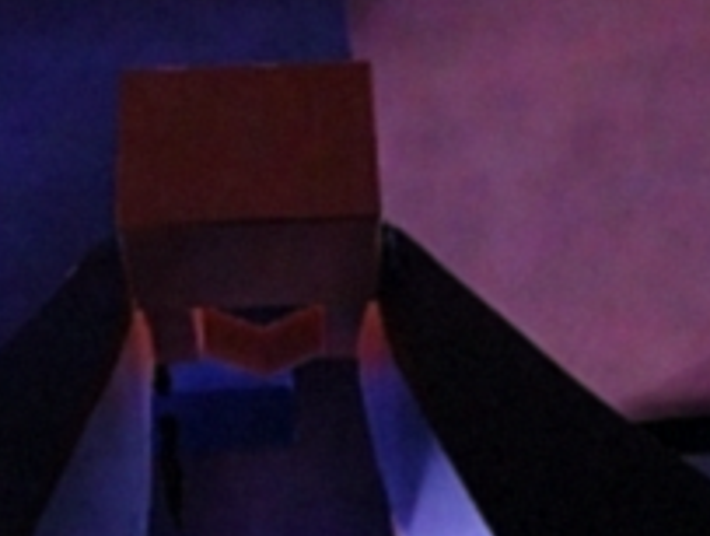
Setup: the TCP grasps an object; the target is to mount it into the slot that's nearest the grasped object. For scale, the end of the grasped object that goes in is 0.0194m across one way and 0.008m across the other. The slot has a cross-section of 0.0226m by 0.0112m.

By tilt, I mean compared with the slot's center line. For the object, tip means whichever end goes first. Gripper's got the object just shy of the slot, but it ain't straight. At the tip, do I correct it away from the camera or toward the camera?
Away

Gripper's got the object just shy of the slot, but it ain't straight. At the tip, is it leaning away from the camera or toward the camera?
Toward

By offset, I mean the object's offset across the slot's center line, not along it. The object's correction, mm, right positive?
-8.8 mm

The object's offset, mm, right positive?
8.8 mm

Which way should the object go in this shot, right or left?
It should go left.

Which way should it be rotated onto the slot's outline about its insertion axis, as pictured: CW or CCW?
CCW

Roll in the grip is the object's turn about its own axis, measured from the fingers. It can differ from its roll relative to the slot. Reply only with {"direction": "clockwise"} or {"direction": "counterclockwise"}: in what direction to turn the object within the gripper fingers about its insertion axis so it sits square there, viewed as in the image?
{"direction": "counterclockwise"}
